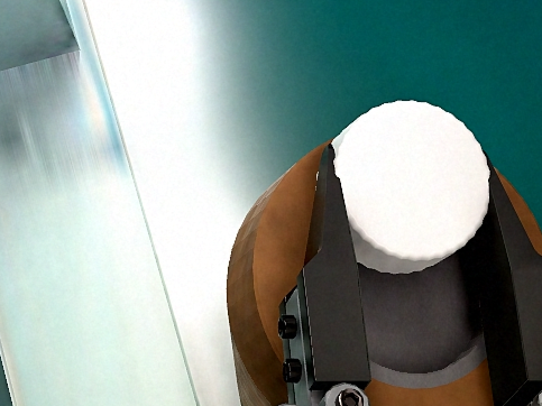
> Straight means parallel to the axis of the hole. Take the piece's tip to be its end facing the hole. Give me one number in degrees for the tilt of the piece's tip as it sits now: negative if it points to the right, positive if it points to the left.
-3°
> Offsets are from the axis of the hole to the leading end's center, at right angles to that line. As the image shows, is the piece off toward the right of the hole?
No
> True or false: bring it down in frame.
True
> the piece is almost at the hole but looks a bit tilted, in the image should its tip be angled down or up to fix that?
its tip should be angled down.
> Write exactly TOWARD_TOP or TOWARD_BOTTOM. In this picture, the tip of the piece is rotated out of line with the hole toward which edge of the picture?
TOWARD_TOP
